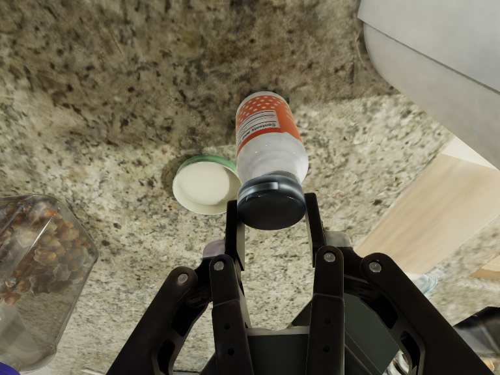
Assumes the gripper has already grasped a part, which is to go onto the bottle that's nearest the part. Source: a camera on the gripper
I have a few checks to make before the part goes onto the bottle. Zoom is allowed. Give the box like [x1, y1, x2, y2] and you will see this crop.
[190, 150, 300, 260]
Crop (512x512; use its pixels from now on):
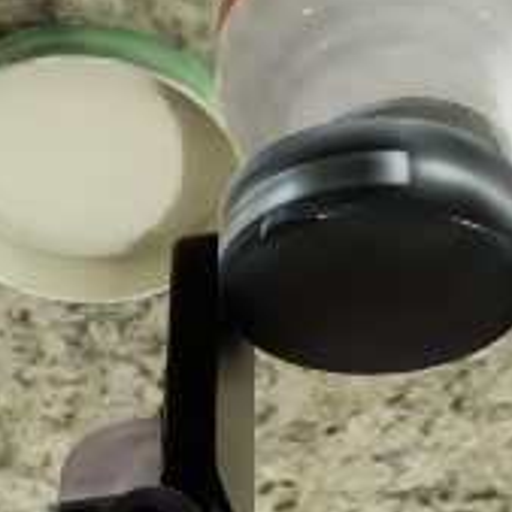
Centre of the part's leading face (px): x=372, y=212
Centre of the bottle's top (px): x=402, y=189
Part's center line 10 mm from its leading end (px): x=376, y=276
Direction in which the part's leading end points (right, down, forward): [0.00, -0.80, 0.60]
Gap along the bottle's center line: 6 mm
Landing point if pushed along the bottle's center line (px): x=367, y=183
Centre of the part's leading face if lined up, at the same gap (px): x=408, y=218
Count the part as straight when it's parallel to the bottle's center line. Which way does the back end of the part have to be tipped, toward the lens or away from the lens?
Toward the lens
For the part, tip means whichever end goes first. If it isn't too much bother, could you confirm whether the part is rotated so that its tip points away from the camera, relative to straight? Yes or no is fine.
No
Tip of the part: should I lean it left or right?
Left.
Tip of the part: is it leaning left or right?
Right.
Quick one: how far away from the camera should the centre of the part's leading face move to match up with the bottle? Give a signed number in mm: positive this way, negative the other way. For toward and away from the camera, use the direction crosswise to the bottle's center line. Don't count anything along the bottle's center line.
2
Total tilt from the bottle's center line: 13°
